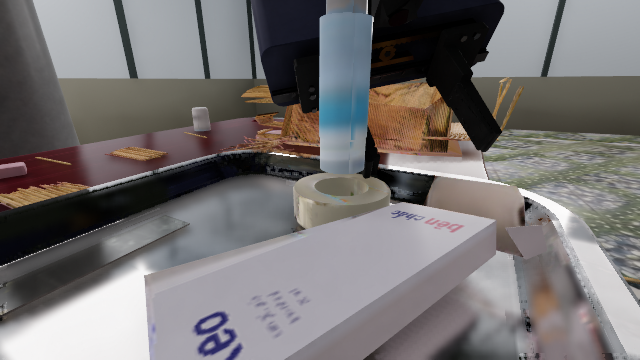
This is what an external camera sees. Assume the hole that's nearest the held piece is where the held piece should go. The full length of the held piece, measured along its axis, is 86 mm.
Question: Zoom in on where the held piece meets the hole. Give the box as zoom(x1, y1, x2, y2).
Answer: zoom(220, 10, 490, 280)
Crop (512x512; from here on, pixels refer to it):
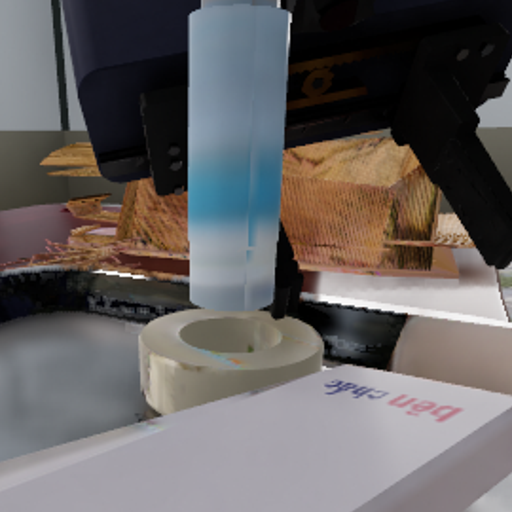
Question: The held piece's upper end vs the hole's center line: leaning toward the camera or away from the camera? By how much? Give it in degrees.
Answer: 0°
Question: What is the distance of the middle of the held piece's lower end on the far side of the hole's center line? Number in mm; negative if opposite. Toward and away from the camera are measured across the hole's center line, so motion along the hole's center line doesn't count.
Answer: -5
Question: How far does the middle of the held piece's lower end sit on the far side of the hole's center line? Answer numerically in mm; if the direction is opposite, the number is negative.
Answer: -5
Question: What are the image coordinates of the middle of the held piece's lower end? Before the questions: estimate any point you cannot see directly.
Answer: (231, 298)
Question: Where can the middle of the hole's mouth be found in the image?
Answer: (230, 334)
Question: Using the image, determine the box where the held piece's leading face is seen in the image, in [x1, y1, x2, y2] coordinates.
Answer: [189, 287, 272, 311]
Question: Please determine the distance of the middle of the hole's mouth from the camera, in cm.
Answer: 14.4 cm
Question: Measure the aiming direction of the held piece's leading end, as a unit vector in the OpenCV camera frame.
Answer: [0.00, 0.94, 0.33]
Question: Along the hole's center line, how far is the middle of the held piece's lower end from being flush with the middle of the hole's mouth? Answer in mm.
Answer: 12 mm
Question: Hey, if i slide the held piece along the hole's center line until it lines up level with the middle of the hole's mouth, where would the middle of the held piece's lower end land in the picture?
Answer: (230, 341)
